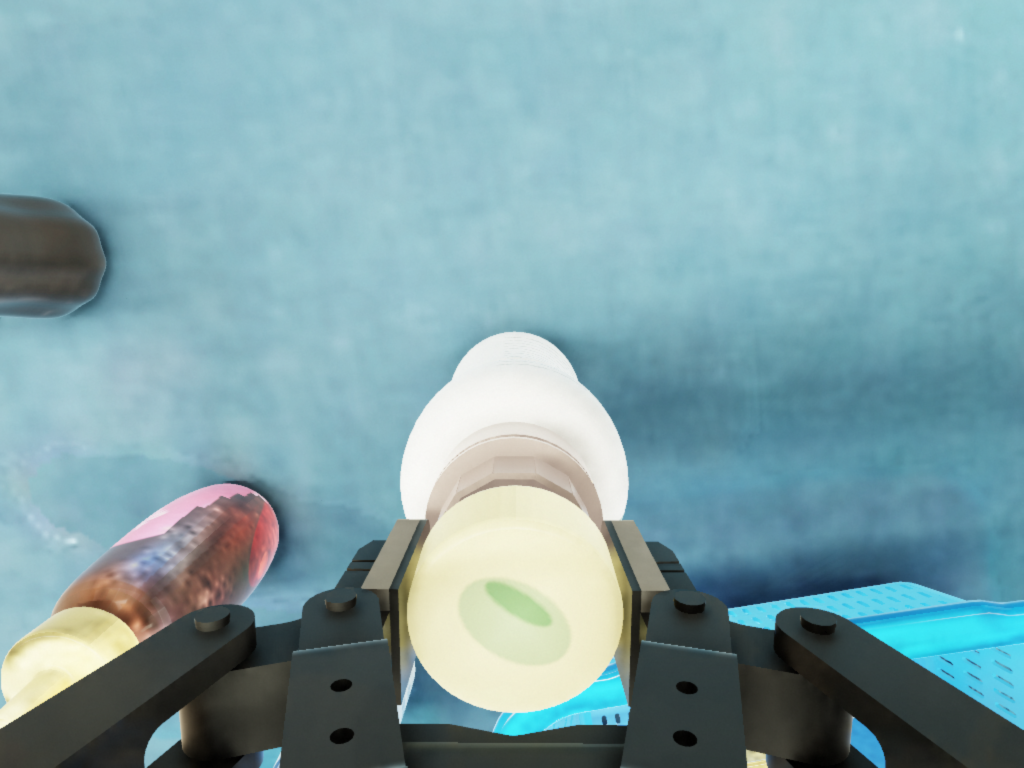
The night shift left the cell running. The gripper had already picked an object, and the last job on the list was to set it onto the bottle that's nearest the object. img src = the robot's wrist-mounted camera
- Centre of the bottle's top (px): (514, 549)
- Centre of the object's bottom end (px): (515, 573)
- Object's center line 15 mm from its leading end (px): (515, 613)
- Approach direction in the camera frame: [0.01, -0.14, 0.99]
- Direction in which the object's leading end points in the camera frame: [0.01, -0.22, 0.97]
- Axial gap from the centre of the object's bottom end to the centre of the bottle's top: 2.5 mm
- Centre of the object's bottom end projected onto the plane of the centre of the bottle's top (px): (515, 568)

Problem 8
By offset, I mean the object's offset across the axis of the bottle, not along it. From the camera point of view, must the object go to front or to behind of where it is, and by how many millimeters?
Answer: To front, 4.2 mm

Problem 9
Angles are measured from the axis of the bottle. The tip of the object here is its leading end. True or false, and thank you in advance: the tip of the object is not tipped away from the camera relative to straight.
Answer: True

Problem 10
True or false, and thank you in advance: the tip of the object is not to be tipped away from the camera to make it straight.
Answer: False
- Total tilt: 5°
